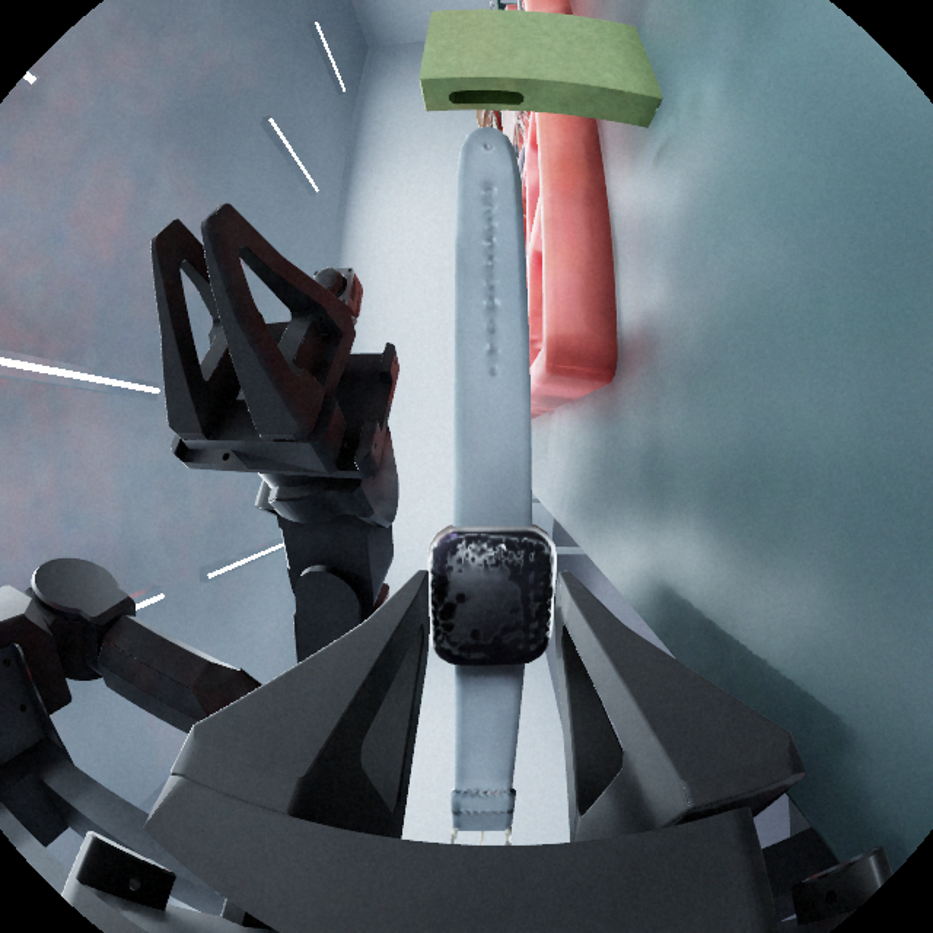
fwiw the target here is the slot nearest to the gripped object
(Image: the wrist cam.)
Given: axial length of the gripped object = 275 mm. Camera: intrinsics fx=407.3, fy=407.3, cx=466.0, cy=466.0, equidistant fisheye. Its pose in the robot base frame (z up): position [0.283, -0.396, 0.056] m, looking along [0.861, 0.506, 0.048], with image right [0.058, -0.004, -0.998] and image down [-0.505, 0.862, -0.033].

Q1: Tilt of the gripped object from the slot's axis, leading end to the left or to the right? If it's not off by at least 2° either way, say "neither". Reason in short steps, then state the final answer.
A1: Leading end at [487, 128]
50 mm back along its center line: [489, 243]
If it were straight, that would be at [485, 244]
The difference has a component of 4.5 px to the right
At about 3.39 px/mm, that's 4.5 / 3.39 = 1.3 mm
Its back end leans asin(1.3 / 50) = 1° that way, so its leading end points to the left
Final answer: neither
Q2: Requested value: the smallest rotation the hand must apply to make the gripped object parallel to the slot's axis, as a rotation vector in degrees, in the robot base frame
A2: [1, 1, -1]
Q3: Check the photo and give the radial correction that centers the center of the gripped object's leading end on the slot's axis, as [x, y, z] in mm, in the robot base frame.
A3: [-9.9, -5.3, 0.3]
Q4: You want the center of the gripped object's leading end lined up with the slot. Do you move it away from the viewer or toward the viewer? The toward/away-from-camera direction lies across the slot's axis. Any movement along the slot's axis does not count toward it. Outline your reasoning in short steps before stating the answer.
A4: Leading end at [487, 128], slot at [486, 97]
Gap along the axis ≈ 5.7 mm
Pushed straight in, it lands at [487, 118]
Its miss has a component of 21.6 px away from the viewer
Scale that way ≈ 1.93 px/mm
Offset = 21.6 / 1.93 = 11.2 mm
Final answer: Toward
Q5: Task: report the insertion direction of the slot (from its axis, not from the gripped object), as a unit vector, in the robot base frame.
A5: [0.47, -0.88, 0.00]
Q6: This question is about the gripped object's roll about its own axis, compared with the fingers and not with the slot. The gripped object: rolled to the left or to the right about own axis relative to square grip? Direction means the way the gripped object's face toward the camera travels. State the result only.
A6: Right
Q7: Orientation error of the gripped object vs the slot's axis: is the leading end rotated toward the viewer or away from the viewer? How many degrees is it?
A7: 1° away
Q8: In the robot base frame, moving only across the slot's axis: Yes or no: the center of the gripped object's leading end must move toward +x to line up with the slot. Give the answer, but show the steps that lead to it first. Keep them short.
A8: Move to the right ≈ -0.5 mm, along [0.02, 0.01, -1.00]
Move away from the viewer ≈ -11.2 mm, along [0.88, 0.47, 0.02]
x: -0.5 × 0.02 + -11.2 × 0.88 = -9.9 mm
Final answer: No
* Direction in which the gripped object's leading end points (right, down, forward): [0.00, -1.00, -0.03]
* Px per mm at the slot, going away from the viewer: 2.0
